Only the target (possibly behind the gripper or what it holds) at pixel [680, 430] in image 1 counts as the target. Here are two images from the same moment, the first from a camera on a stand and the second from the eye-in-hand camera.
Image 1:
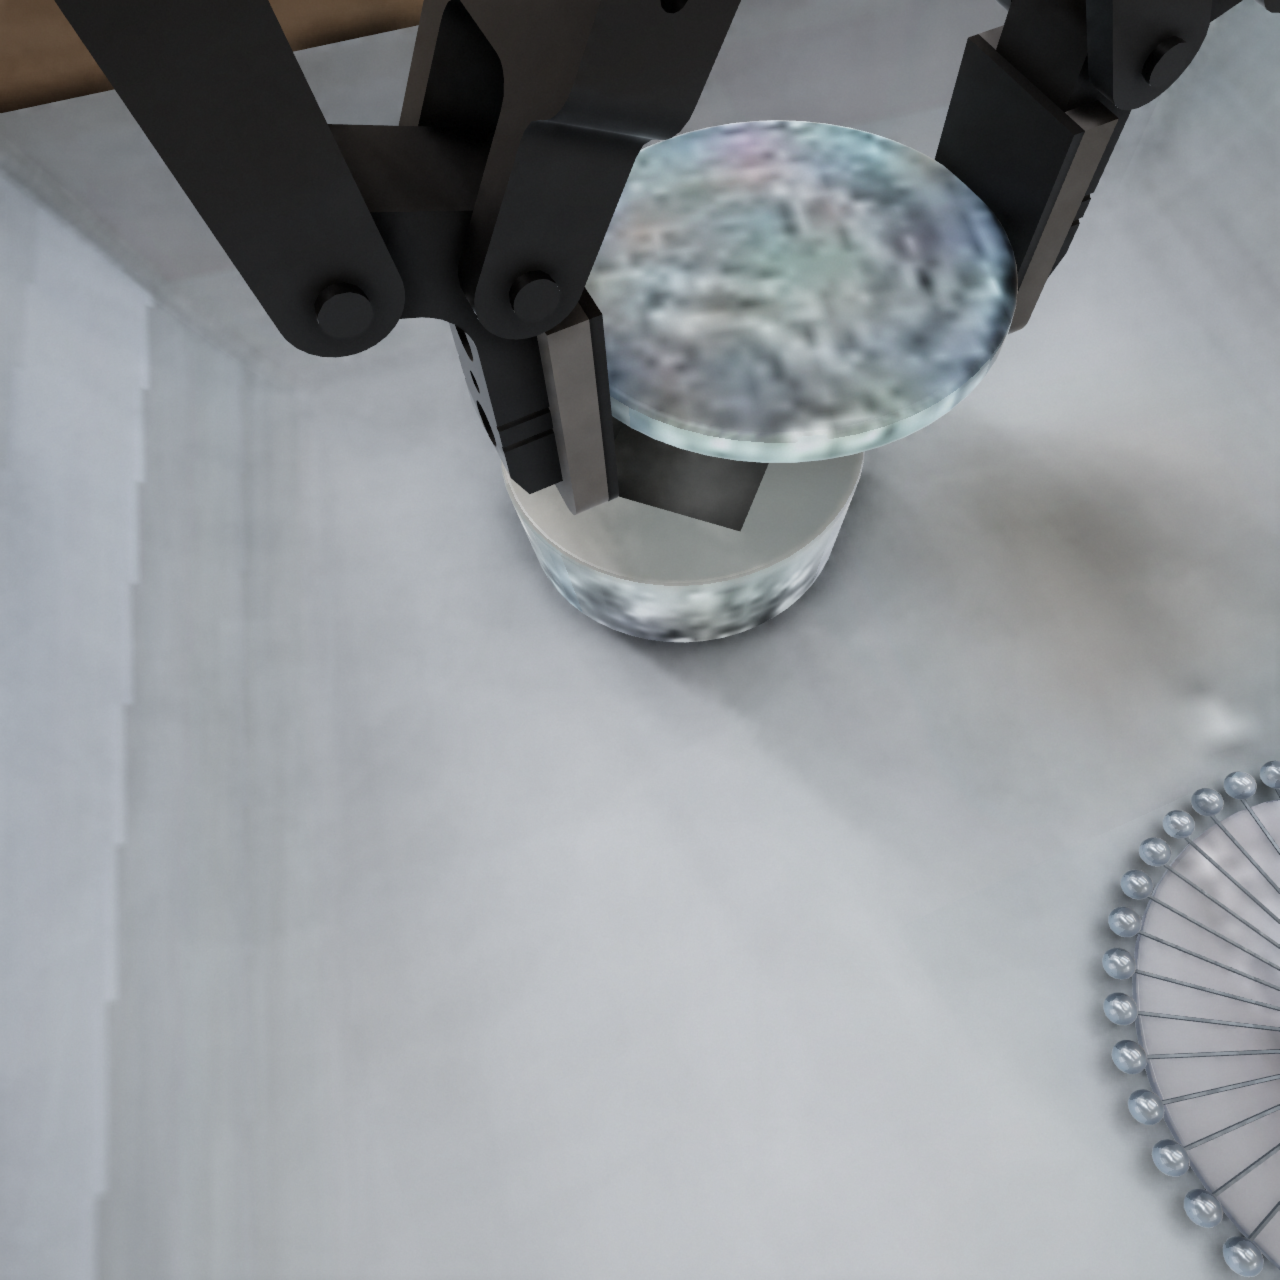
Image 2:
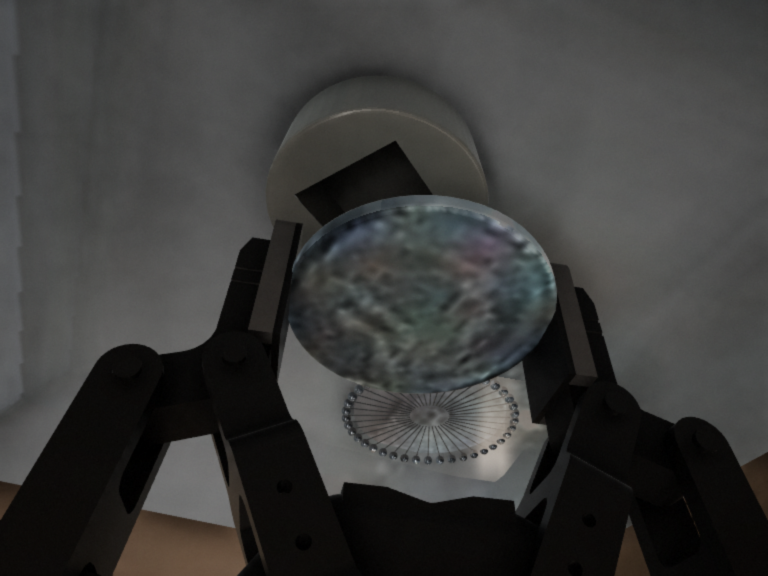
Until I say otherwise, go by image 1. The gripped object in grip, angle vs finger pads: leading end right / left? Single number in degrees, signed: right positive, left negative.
0
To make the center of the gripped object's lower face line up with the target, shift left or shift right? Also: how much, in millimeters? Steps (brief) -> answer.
Leading end at (771, 288), target at (680, 430)
Gap along the axis ≈ 27.2 mm
Pushed straight on, it lands at (761, 419)
Its miss has a component of 80.5 px right
Scale that way ≈ 6.06 px/mm
Offset = 80.5 / 6.06 = 13.3 mm
=> Left, 13.3 mm
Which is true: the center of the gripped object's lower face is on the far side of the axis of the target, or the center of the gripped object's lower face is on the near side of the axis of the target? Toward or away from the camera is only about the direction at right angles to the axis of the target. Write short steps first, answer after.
Image 1: leading end at (771, 288), target at (680, 430)
Image 2: leading end at (419, 302), target at (376, 211)
Let g be the gap along the axis, d the offset away from image 1's camera, and s the offset to the right in image 1
s ≈ 13.3 mm
In image 1 it looks 19.0 mm out along the axis: 0.65 g + 0.75 d - 0.05 s = 19.0
In image 2 it looks 21.2 mm out along the axis: 0.61 g - 0.64 d + 0.46 s = 21.2
Solving: g = 27.4 mm, d = 2.5 mm
=> Far side
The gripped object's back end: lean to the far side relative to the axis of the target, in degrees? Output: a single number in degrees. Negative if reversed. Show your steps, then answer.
If it were straight, the gripped object would be seen about 49° from end-on
It's seen about 50° from end-on
Its back end leans 50 - 49 = 1° to the far side, so its leading end points to the near side
=> 1
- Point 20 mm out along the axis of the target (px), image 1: (677, 339)
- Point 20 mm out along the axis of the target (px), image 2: (372, 261)
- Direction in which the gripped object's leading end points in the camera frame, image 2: [0.02, -0.70, 0.72]
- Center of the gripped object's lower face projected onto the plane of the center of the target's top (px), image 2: (418, 231)
